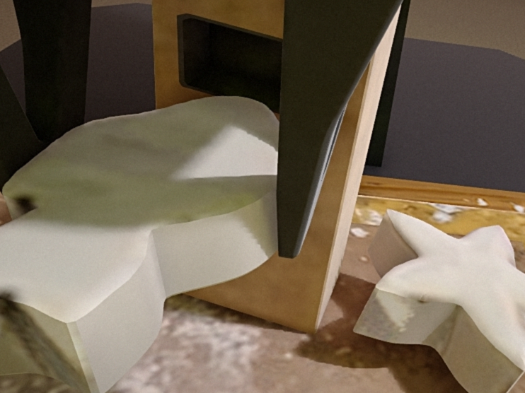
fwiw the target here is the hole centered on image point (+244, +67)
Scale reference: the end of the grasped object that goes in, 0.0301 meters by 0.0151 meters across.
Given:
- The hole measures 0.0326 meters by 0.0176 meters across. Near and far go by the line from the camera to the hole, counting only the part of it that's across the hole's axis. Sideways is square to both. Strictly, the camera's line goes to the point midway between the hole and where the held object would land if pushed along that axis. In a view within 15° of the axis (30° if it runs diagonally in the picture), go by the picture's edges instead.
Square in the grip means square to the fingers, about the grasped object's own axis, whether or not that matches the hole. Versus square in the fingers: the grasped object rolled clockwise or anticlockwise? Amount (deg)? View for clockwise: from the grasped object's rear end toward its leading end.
3 degrees anticlockwise

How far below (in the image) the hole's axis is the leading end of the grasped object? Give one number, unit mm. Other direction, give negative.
9.9

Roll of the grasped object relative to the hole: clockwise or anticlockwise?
Anticlockwise

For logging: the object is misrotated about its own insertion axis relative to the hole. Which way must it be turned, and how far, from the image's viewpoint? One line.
clockwise 8 degrees

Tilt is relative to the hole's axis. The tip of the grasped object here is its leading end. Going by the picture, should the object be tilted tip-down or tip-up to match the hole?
tip-up

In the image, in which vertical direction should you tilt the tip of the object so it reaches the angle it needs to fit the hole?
Up

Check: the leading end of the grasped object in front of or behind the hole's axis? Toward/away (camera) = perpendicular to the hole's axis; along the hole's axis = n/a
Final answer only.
Behind

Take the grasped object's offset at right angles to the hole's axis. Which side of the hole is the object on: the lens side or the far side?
the far side

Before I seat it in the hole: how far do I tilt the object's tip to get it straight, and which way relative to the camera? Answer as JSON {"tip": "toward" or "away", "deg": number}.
{"tip": "toward", "deg": 3}

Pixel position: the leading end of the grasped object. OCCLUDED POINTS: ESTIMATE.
(246, 122)

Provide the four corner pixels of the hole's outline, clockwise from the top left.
(182, 15), (313, 50), (303, 117), (182, 83)

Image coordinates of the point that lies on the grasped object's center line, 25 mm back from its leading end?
(202, 163)

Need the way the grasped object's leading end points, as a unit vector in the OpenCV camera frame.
[0.22, -0.48, 0.85]

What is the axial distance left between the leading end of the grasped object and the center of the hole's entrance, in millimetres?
0.9

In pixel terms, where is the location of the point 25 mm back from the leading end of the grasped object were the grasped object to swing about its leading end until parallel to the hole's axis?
(202, 170)

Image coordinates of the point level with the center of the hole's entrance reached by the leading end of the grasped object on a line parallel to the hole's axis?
(248, 121)
